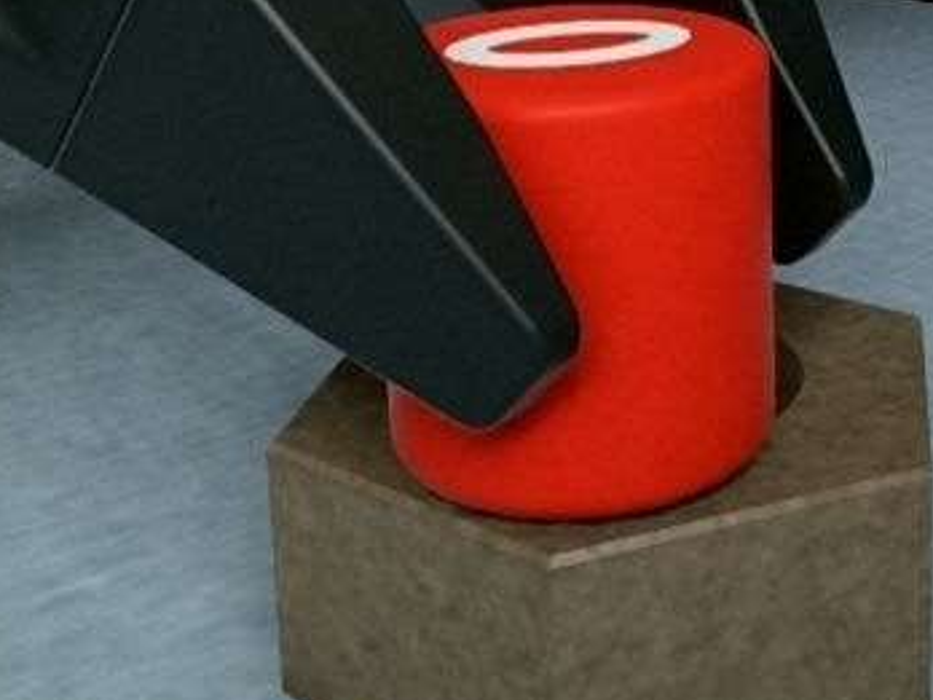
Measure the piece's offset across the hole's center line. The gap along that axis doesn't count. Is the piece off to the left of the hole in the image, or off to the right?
It's off to the left.
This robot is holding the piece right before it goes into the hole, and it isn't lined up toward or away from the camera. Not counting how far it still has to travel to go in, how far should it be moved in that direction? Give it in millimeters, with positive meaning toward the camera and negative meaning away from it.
-10.7 mm
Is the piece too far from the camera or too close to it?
Too close to the camera, by 10.7 mm.
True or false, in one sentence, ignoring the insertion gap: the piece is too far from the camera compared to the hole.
False, it is not too far from the camera.
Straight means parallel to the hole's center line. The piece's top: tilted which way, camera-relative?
Toward the camera.
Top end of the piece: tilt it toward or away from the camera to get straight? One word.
away
